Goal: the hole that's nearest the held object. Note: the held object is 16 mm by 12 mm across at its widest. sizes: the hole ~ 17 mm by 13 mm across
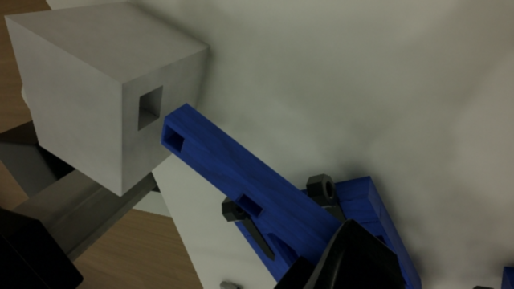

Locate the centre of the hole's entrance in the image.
[150, 108]

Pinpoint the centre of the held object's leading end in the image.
[172, 122]

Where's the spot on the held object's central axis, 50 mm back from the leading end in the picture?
[273, 201]

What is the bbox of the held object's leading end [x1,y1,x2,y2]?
[159, 102, 186, 142]

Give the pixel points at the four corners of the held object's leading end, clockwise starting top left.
[164, 116], [186, 102], [179, 128], [159, 142]

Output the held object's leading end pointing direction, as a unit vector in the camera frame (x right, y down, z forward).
[-0.79, -0.61, 0.08]

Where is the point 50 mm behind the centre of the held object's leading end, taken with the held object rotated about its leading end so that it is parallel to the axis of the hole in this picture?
[283, 187]

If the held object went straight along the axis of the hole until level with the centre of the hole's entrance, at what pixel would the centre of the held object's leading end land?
[149, 109]

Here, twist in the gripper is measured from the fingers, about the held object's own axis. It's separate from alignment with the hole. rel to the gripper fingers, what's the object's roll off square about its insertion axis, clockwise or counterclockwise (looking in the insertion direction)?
counterclockwise

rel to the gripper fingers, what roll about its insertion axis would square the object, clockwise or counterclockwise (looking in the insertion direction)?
clockwise

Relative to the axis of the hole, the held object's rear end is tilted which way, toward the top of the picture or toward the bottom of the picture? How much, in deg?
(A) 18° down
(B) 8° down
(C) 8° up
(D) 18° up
B

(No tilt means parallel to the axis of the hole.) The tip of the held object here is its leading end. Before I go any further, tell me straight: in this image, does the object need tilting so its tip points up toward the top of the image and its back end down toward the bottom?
No

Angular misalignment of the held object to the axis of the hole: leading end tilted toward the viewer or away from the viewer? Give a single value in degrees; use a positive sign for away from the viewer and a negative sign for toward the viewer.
-2

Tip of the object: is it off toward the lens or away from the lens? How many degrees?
Toward the lens, 2°
